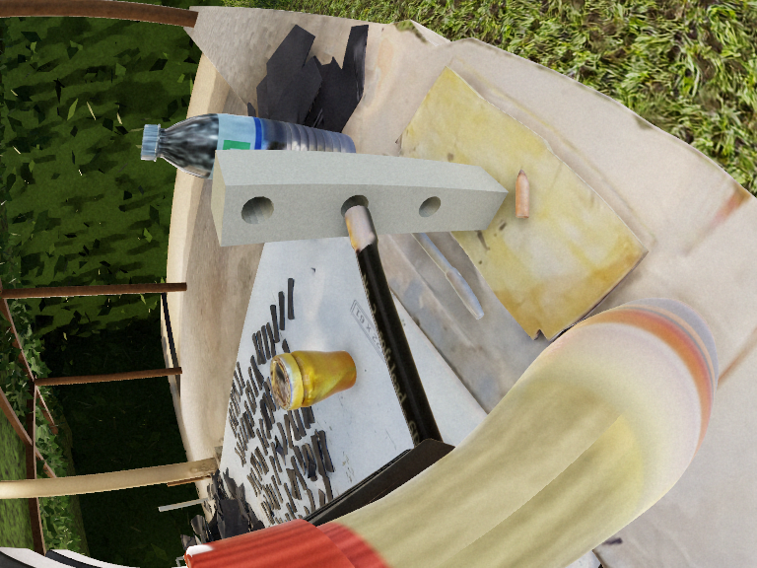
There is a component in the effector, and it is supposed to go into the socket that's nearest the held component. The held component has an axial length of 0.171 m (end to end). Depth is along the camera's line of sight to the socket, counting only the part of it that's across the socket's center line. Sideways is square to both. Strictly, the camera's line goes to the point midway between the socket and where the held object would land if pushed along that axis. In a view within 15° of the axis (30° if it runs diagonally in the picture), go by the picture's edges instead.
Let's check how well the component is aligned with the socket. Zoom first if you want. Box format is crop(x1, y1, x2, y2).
crop(310, 150, 440, 280)
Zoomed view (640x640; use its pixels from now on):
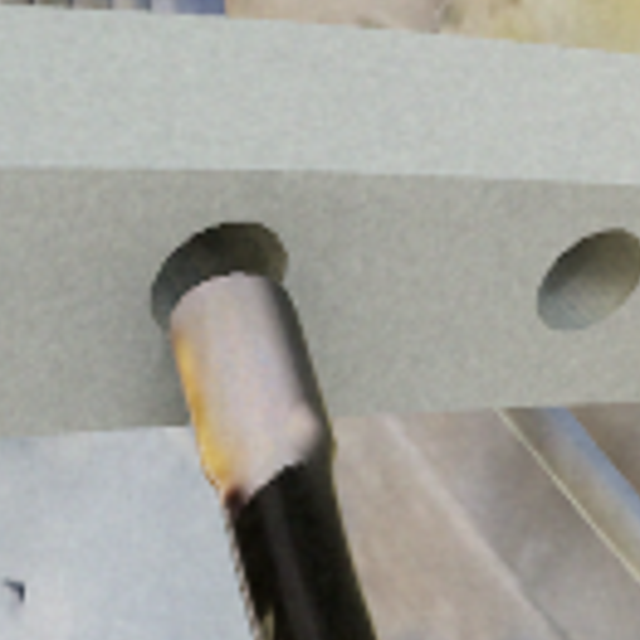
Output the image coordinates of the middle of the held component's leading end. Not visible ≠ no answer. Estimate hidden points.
(229, 314)
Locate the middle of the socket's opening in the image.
(219, 282)
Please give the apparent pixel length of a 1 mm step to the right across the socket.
10.7
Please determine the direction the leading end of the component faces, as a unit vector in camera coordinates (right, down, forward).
[-0.25, -0.80, 0.55]
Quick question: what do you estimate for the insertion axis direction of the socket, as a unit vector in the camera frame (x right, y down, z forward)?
[-0.45, -0.71, 0.54]
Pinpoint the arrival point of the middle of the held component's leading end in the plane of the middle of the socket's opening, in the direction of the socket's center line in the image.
(219, 298)
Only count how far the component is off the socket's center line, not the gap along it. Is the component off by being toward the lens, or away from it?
Away from the lens, 1.8 mm.
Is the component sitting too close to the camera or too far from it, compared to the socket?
Too far
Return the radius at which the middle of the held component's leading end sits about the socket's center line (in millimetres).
2.0
